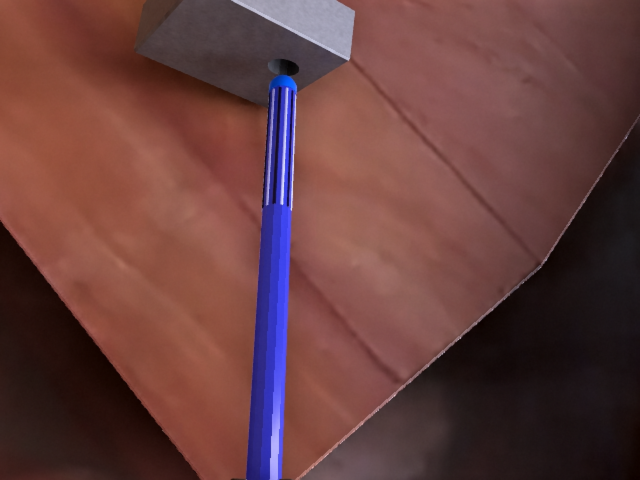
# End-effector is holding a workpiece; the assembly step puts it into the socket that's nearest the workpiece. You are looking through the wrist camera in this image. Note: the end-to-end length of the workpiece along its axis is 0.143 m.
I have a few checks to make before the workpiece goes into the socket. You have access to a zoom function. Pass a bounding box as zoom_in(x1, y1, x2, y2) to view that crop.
zoom_in(150, 30, 360, 240)
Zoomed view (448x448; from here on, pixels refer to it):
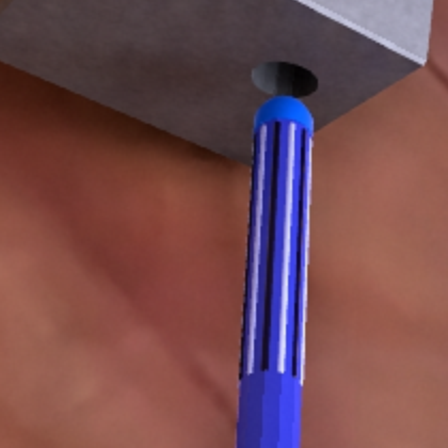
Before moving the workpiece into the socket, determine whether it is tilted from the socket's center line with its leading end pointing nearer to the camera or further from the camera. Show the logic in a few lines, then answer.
If it were straight, the workpiece would be seen about 61° from end-on
It's seen about 49° from end-on
Its back end leans 61 - 49 = 12° nearer to the camera, so its leading end points further from the camera
Answer: Further
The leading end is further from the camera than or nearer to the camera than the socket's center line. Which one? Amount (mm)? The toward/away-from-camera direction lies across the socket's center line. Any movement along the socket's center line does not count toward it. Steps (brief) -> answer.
Leading end at x=284, y=110, socket at x=284, y=80
Gap along the axis ≈ 6.4 mm
Pushed straight in, it lands at x=290, y=62
Its miss has a component of 18.8 px nearer to the camera
Scale that way ≈ 4.46 px/mm
Offset = 18.8 / 4.46 = 4.2 mm
Answer: Nearer, 4.2 mm
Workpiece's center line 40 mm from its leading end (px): x=269, y=412
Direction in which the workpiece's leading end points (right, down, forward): [0.01, -0.89, 0.46]
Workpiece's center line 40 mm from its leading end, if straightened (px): x=238, y=438
